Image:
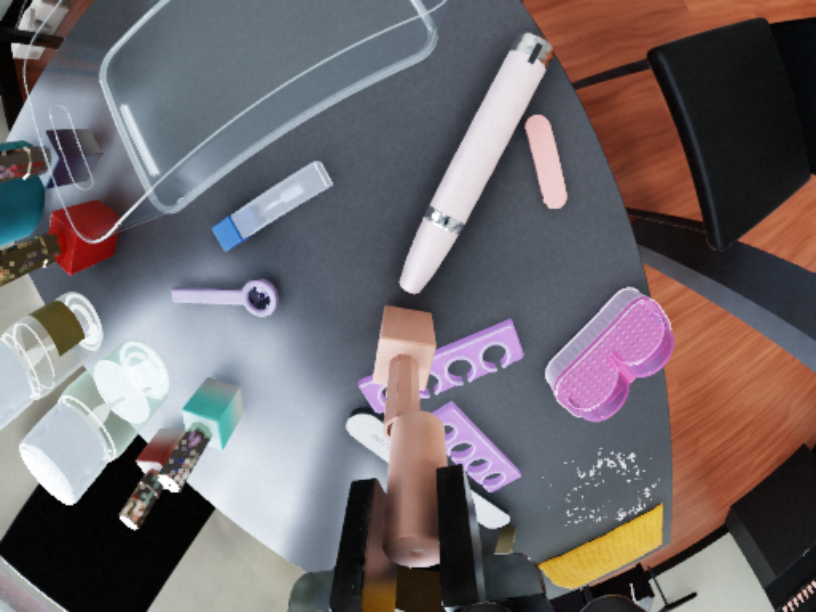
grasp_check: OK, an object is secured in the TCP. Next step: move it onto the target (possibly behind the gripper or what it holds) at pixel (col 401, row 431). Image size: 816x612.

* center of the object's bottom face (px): (417, 431)
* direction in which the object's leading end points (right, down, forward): [0.02, -0.36, 0.93]
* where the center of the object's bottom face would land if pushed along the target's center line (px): (417, 423)
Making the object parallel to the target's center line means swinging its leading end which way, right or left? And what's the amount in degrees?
left, 1°
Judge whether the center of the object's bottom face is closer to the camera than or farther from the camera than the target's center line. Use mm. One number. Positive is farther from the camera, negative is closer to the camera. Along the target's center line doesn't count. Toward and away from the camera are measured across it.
-3.6
